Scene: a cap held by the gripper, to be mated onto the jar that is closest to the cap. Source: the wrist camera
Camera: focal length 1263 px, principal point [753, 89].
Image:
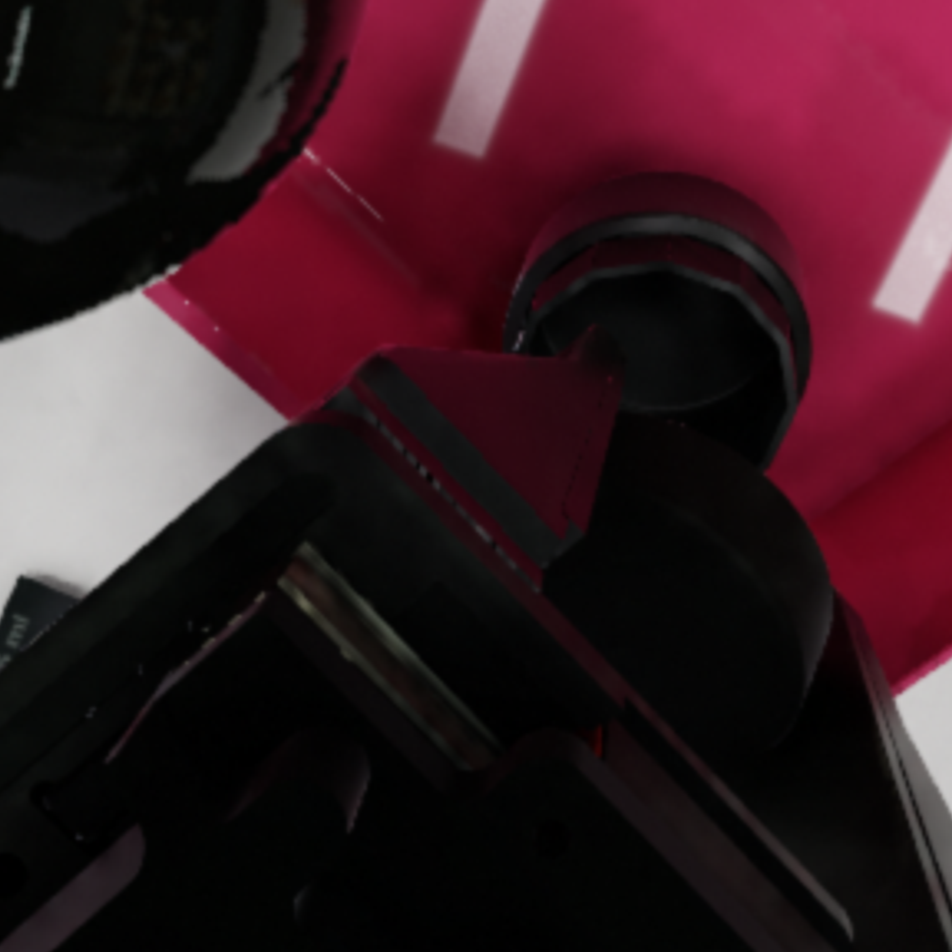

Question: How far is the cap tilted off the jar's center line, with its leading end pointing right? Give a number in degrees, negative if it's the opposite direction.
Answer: 19
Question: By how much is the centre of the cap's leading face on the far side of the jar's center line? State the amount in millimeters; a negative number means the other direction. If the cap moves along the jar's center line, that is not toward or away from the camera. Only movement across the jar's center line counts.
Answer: 13.1
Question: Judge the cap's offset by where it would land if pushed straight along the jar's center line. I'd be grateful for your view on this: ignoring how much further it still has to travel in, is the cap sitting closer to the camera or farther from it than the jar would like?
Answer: farther
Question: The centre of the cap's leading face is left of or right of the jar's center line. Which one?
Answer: Right
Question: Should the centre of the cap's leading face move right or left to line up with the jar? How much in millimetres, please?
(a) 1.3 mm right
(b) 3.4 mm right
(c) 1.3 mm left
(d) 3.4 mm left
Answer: d
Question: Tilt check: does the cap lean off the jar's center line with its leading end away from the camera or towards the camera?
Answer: Towards
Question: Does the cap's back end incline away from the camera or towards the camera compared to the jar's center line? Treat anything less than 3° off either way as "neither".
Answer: Away
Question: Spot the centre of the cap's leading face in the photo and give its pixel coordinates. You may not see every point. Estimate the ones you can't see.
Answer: [660, 556]
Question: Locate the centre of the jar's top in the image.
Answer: [652, 392]
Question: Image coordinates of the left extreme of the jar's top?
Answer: [506, 379]
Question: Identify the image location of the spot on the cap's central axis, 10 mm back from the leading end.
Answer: [629, 613]
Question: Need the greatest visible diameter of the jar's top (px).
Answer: 293
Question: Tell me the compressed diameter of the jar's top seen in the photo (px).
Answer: 252
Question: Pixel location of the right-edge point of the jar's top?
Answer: [797, 406]
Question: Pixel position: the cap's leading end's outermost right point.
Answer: [832, 620]
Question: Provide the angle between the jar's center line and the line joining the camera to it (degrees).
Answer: 32
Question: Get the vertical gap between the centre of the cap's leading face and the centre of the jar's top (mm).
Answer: 18.2
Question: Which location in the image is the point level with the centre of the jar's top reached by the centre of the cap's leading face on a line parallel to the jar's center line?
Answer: [668, 473]
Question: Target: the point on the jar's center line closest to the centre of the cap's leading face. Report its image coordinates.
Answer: [643, 469]
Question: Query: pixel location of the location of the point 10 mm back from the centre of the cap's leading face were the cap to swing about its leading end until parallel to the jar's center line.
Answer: [656, 609]
